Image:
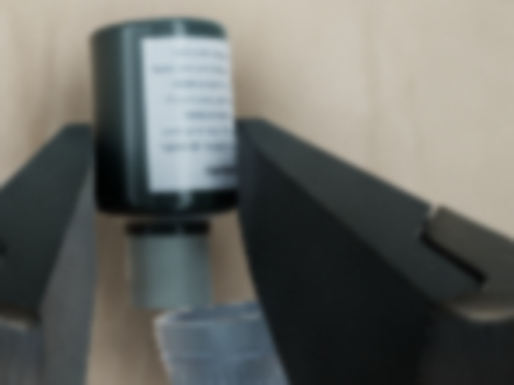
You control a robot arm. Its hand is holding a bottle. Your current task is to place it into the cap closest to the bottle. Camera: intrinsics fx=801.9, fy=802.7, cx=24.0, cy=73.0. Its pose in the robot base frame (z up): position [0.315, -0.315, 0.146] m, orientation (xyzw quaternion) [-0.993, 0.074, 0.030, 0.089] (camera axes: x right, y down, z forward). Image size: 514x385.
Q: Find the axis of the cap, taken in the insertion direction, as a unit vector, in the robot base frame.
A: [0.00, -1.00, 0.00]
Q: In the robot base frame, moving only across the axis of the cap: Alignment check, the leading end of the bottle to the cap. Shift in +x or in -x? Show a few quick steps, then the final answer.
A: Move right ≈ 6.0 mm, along [0.99, 0.00, 0.11]
Move away from the camera ≈ 1.6 mm, along [0.11, 0.00, -0.99]
x: 6.0 × 0.99 + 1.6 × 0.11 = 6.1 mm
Final answer: +x
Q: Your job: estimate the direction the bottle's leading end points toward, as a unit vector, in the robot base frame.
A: [-0.11, -0.99, -0.05]
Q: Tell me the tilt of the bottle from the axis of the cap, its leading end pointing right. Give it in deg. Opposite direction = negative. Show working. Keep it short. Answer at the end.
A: Leading end at [170, 302]
30 mm back along its center line: [158, 73]
If it were straight, that would be at [132, 77]
The difference has a component of 26.5 px right
At about 7.45 px/mm, that's 26.5 / 7.45 = 3.6 mm
Its tail end leans asin(3.6 / 30) = 7° that way, so its leading end points left
Final answer: -7
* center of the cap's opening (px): [219, 312]
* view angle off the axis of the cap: 82°
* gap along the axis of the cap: 2.1 mm
